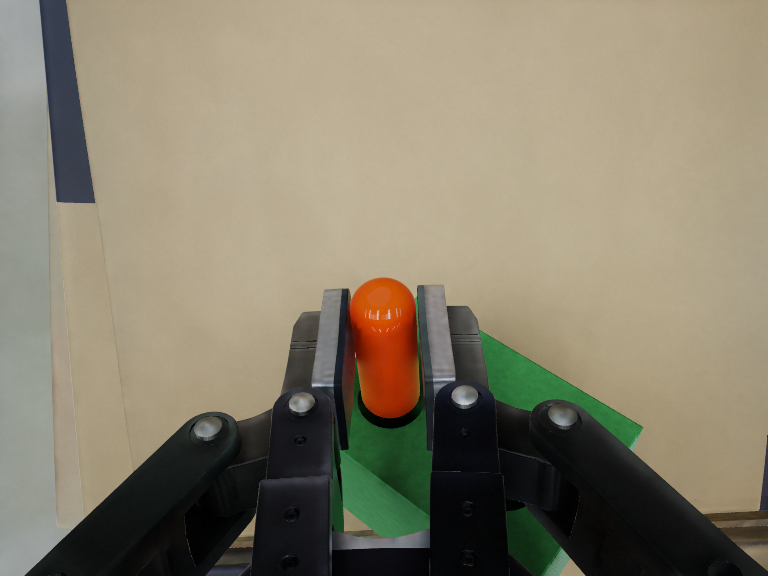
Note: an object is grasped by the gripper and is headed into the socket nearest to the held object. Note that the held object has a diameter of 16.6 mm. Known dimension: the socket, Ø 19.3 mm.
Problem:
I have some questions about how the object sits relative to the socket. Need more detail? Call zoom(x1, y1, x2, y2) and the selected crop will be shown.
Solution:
zoom(270, 270, 530, 530)
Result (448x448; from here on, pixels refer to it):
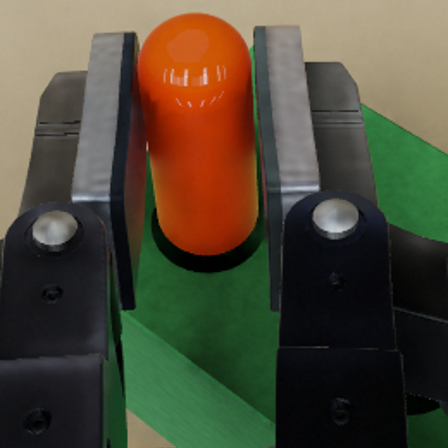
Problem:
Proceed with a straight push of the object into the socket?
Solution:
Not yet. Swing the object's rear end 4° away from the viewer, pivoting on its leading end. Then guide it straight in.
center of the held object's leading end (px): (207, 211)
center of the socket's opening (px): (208, 221)
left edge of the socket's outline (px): (150, 225)
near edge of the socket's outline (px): (211, 273)
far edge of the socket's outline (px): (205, 173)
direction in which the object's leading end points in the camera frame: [0.05, 0.59, 0.81]
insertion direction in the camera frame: [0.04, 0.64, 0.77]
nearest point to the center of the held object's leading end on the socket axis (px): (207, 211)
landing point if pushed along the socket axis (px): (208, 221)
